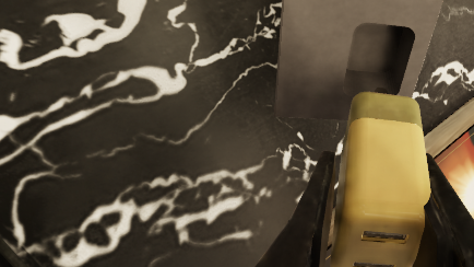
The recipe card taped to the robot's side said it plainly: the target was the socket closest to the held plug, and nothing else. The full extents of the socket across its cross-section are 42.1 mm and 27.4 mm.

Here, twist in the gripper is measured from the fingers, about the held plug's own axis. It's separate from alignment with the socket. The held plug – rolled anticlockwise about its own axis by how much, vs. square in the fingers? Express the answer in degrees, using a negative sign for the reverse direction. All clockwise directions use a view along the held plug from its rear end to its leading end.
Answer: -6
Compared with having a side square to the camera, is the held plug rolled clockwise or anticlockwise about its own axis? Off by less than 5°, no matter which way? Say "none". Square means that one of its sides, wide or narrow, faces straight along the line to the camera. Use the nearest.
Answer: Clockwise
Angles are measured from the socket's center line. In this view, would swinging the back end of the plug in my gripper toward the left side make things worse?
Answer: Yes
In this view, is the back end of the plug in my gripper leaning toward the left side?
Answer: Yes
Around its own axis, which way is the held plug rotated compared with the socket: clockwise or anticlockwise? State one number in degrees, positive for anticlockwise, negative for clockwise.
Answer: 1
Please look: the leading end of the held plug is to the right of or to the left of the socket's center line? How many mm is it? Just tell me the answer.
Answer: Left, 2.2 mm
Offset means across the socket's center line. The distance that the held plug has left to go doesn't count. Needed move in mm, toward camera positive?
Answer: 13.2 mm
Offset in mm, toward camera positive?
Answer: -13.2 mm
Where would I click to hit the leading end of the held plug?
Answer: (378, 98)
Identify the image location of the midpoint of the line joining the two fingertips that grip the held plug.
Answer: (381, 147)
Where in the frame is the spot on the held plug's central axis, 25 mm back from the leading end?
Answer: (378, 146)
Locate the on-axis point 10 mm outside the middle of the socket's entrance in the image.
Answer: (380, 78)
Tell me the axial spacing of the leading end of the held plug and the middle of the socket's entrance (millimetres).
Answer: 8.4 mm
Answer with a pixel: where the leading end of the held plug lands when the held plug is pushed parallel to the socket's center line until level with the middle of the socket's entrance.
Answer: (376, 86)
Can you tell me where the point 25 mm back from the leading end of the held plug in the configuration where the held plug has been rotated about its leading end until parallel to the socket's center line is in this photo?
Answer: (385, 145)
